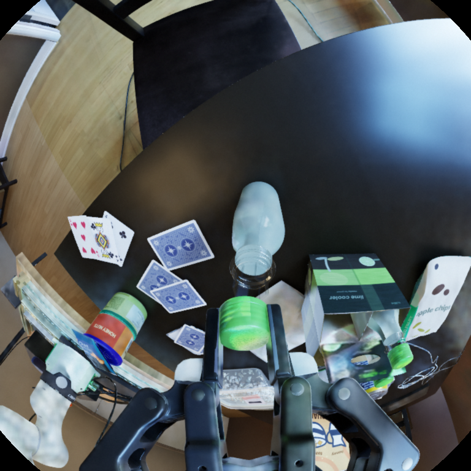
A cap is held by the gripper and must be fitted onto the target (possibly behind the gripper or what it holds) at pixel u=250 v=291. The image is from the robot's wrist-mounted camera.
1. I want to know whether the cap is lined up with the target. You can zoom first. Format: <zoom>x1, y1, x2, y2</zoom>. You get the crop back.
<zoom>200, 270, 300, 370</zoom>
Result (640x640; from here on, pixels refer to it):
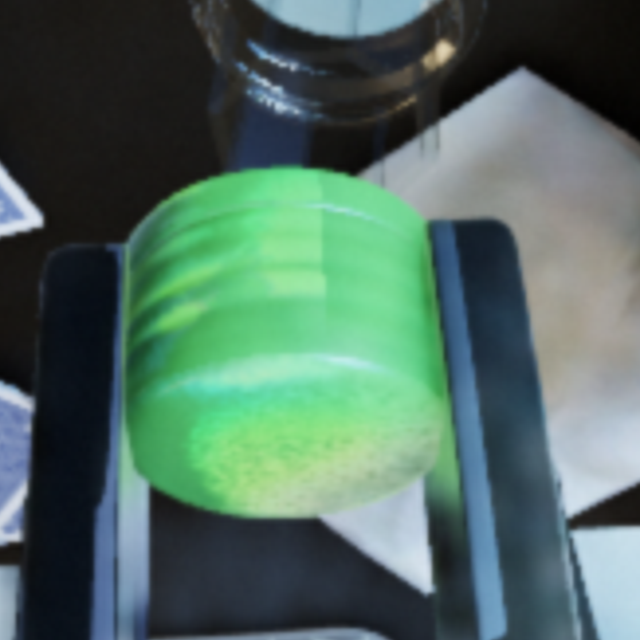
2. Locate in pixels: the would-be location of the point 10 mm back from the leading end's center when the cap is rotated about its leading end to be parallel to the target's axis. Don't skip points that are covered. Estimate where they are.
(268, 360)
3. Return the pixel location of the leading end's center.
(281, 266)
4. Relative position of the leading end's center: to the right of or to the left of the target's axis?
left
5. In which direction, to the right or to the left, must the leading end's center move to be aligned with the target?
right
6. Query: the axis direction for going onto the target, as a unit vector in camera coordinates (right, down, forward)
[0.13, -0.46, 0.88]
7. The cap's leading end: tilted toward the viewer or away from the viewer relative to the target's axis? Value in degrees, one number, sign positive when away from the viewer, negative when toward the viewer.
-4.4
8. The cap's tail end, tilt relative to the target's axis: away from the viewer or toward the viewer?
away
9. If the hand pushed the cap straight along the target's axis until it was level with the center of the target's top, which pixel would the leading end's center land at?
(294, 169)
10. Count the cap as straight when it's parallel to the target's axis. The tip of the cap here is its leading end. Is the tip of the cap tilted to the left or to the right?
The tip is tilted to the left.
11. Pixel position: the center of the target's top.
(323, 136)
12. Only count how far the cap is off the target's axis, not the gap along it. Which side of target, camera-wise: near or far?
Far.
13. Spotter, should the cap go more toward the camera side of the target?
Yes
